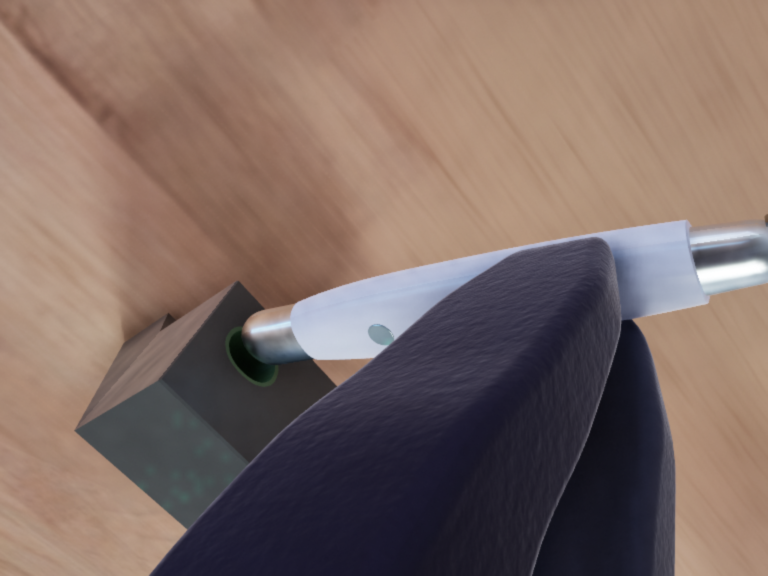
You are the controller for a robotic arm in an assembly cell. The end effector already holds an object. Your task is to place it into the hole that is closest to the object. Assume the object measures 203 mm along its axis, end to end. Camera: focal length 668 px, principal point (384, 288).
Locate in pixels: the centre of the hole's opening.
(252, 356)
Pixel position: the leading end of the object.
(249, 341)
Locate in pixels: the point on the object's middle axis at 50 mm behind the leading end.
(448, 302)
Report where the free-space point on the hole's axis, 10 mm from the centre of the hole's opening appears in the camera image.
(281, 340)
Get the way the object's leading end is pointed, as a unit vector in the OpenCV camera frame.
[-0.82, 0.18, 0.54]
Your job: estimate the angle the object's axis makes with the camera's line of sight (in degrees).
45.1 degrees
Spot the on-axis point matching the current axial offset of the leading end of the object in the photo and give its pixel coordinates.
(269, 347)
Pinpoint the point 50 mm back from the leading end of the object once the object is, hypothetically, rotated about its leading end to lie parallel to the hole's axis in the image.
(427, 238)
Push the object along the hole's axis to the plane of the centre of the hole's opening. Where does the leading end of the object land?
(231, 351)
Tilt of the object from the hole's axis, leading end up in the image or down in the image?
Up
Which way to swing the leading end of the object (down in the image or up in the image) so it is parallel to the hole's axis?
Down
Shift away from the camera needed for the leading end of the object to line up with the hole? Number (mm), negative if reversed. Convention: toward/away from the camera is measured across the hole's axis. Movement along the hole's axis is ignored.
4.8
